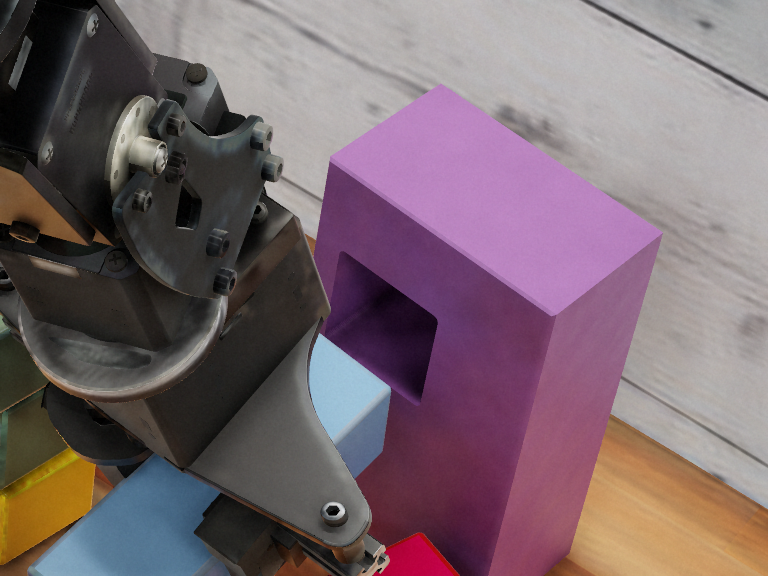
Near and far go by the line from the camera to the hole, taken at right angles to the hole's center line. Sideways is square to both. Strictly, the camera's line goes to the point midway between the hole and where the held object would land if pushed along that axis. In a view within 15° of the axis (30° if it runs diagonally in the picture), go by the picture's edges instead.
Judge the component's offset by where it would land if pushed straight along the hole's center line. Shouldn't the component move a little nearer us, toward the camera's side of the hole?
Yes
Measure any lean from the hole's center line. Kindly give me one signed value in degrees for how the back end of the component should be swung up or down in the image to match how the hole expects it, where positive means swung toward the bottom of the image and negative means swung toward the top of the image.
-7°
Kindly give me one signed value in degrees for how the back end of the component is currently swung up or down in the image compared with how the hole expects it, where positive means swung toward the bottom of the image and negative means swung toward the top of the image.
+7°
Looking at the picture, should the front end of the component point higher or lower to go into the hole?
lower
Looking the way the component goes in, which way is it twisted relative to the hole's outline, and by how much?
Clockwise, 5°
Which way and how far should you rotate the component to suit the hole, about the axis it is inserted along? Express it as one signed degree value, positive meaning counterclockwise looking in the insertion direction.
+5°
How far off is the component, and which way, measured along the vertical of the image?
4.9 mm toward the bottom
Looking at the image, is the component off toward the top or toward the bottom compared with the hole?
It's off toward the bottom of the image.
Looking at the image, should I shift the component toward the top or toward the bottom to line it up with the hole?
Shift it toward the top of the image.
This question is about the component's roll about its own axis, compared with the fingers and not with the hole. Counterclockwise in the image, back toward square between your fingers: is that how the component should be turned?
Yes
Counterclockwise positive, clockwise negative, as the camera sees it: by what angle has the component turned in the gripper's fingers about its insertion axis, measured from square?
-5°
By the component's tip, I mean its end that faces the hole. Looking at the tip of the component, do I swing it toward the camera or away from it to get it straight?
Away
